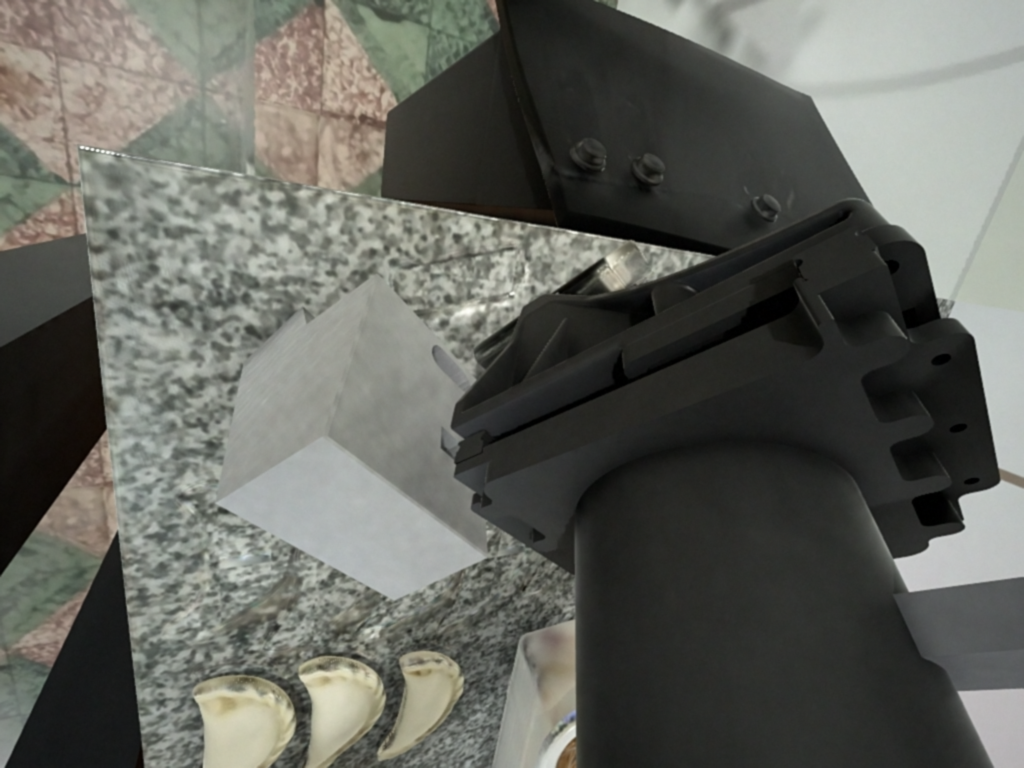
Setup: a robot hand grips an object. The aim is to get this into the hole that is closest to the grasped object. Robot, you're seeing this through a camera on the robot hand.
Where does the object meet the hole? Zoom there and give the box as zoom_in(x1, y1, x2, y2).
zoom_in(380, 130, 740, 490)
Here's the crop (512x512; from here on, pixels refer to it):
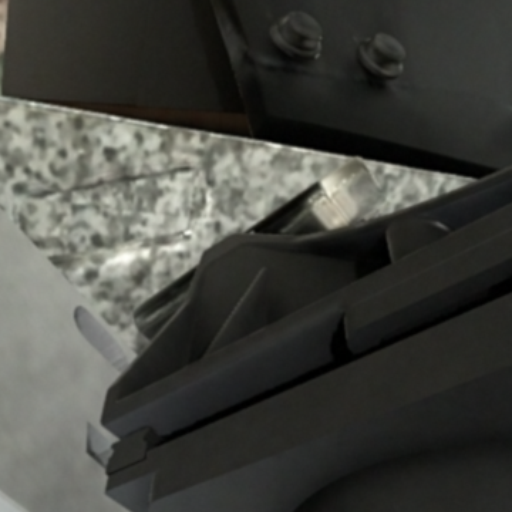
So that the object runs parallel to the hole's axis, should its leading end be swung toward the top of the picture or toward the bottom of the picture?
Up
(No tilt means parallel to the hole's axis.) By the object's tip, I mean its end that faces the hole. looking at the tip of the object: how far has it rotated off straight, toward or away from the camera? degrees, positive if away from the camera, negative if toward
+6.2°
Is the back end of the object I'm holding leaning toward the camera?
Yes.
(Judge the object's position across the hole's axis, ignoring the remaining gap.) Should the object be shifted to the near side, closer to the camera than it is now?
Yes
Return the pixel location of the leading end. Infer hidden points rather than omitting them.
[155, 337]
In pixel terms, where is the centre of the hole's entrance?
[102, 341]
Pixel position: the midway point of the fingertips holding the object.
[247, 271]
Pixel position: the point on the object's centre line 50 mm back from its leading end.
[289, 248]
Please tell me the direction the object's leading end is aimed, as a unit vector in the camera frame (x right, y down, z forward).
[-0.78, 0.49, 0.38]
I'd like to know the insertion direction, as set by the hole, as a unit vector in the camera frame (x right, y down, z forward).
[-0.83, 0.48, 0.28]
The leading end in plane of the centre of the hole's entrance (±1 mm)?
No
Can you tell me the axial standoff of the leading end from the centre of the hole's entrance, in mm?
13 mm
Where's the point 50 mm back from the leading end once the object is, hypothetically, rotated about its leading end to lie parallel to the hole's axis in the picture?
[295, 253]
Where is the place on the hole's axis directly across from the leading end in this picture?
[137, 320]
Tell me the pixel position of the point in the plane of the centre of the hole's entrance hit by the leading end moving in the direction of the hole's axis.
[121, 357]
